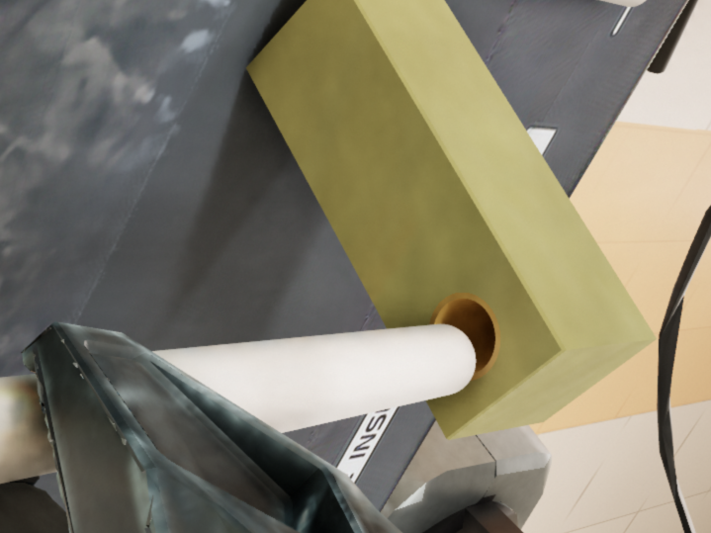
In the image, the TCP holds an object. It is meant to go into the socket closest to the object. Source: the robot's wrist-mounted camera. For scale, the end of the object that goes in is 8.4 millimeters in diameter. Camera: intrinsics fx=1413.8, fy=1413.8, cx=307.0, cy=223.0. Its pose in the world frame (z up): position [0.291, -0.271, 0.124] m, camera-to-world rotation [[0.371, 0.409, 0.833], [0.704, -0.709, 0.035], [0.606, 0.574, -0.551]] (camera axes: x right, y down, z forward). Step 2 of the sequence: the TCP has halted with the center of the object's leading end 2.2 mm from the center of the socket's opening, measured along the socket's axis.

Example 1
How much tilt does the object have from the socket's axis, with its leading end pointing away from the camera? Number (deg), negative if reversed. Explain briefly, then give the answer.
Leading end at (442, 359)
50 mm back along its center line: (240, 391)
If it were straight, that would be at (114, 398)
The difference has a component of 108.4 px closer to the camera
At about 7.56 px/mm, that's 108.4 / 7.56 = 14.3 mm
Its rear end leans asin(14.3 / 50) = 17° that way, so its leading end points farther from the camera
Final answer: 17

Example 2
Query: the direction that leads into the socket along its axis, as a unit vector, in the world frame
[0.87, 0.50, 0.00]

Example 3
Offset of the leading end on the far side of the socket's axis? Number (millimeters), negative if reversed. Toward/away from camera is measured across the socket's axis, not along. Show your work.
Leading end at (442, 359), socket at (463, 336)
Gap along the axis ≈ 2.2 mm
Pushed straight in, it lands at (453, 358)
Its miss has a component of 12.2 px farther from the camera
Scale that way ≈ 6.8 px/mm
Offset = 12.2 / 6.8 = 1.8 mm
Final answer: 1.8

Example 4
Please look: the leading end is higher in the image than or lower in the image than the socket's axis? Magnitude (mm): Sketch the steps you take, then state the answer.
Leading end at (442, 359), socket at (463, 336)
Gap along the axis ≈ 2.2 mm
Pushed straight in, it lands at (453, 358)
Its miss has a component of 20.5 px down in the image
Scale that way ≈ 8.46 px/mm
Offset = 20.5 / 8.46 = 2.4 mm
Final answer: 2.4 mm lower

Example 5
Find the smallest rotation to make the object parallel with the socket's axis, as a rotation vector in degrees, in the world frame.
[6, -11, 11]

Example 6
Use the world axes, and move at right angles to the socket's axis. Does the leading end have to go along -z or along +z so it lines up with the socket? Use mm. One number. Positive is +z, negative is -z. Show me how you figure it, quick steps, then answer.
Move down in the image ≈ -2.4 mm, along [0.36, -0.63, 0.69]
Move farther from the camera ≈ -1.8 mm, along [0.34, -0.60, -0.73]
z: -2.4 × 0.69 + -1.8 × -0.73 = -0.3 mm
Final answer: -0.3

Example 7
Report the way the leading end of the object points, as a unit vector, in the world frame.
[0.92, 0.32, -0.22]
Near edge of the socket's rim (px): (495, 332)
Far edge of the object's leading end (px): (409, 363)
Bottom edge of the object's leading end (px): (447, 395)
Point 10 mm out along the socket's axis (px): (411, 341)
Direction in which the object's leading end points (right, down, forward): [0.43, 0.03, 0.90]
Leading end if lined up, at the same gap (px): (452, 337)
